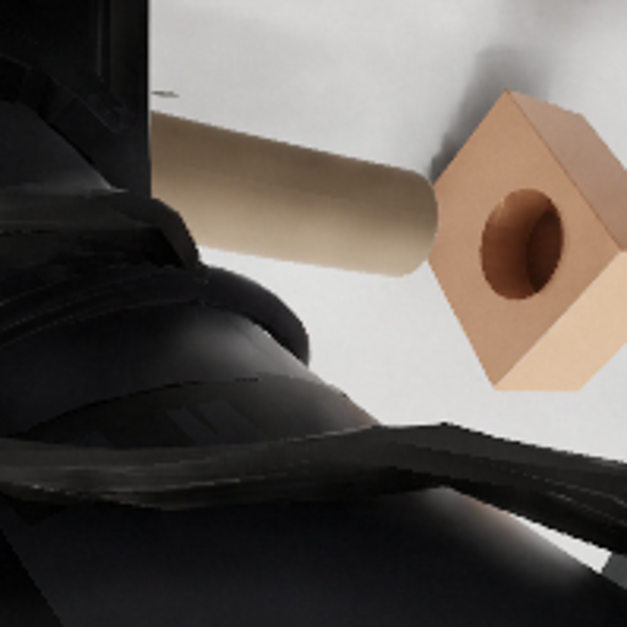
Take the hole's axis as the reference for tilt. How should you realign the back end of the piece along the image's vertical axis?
Tilt it up
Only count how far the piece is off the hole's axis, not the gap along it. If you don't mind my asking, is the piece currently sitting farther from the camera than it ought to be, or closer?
farther
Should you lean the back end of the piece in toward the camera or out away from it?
toward
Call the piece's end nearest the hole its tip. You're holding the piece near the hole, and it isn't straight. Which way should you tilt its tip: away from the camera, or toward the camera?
away
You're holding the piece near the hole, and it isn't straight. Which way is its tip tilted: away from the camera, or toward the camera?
toward
